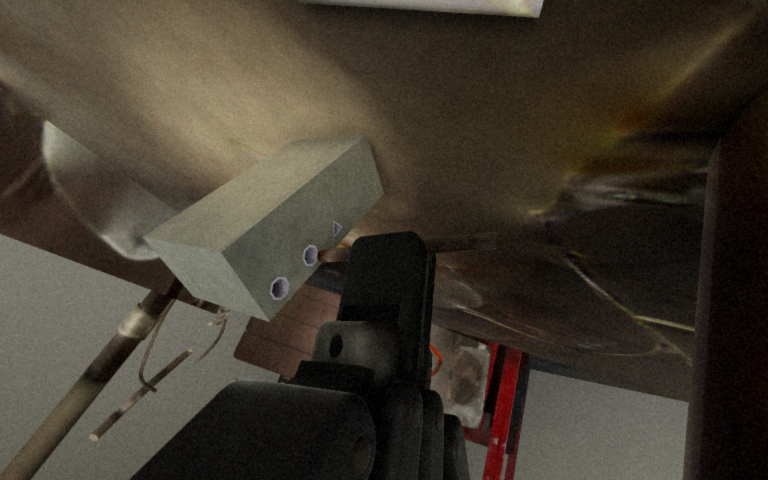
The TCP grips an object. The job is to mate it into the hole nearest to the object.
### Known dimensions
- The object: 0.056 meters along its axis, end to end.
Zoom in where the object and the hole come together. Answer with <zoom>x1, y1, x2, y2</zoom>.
<zoom>260, 210, 360, 310</zoom>
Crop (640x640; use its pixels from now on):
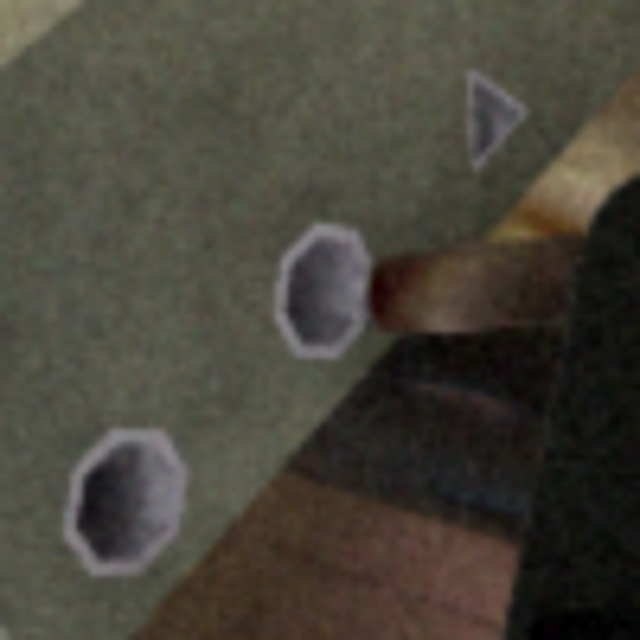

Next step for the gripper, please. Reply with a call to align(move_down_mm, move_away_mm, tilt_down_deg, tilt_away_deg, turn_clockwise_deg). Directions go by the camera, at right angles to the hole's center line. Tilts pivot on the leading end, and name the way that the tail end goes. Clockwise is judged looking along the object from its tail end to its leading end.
align(0.4, -3.4, 11, -3, 0)
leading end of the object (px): [393, 294]
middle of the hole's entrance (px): [325, 292]
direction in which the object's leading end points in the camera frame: [-0.89, 0.09, 0.45]
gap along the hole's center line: 1.4 mm
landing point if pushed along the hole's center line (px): [372, 291]
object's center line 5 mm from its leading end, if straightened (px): [466, 305]
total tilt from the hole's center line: 12°
